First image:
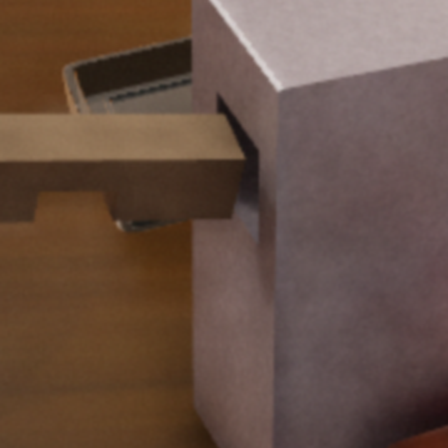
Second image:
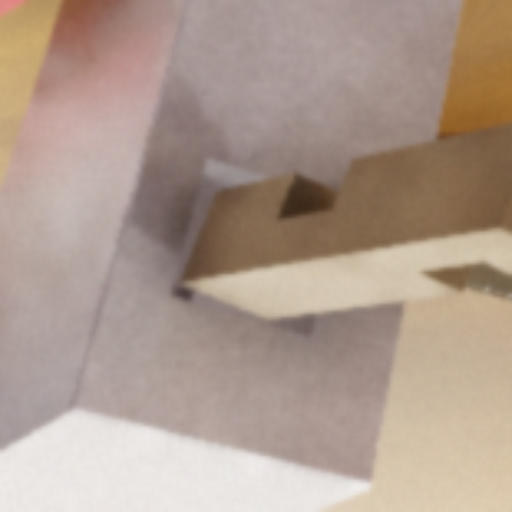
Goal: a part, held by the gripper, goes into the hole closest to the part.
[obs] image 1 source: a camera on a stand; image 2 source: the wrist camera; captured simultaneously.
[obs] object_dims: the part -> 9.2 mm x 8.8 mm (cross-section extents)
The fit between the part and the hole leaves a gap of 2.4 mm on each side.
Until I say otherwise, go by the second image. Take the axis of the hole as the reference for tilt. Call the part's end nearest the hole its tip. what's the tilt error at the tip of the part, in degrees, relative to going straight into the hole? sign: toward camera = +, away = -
-4°

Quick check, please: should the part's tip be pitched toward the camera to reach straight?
Yes

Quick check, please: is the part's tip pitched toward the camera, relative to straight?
No

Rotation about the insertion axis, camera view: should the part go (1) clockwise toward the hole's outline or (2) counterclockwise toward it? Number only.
2

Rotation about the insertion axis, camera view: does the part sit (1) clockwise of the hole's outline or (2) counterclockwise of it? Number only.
1

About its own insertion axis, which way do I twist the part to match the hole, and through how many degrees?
Counterclockwise, through 4 degrees.

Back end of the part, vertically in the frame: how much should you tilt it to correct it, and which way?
10°, up

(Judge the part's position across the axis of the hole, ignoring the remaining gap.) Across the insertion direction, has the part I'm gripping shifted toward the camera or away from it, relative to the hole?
It has shifted toward the camera.

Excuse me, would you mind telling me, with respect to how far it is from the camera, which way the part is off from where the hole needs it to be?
Too near the camera
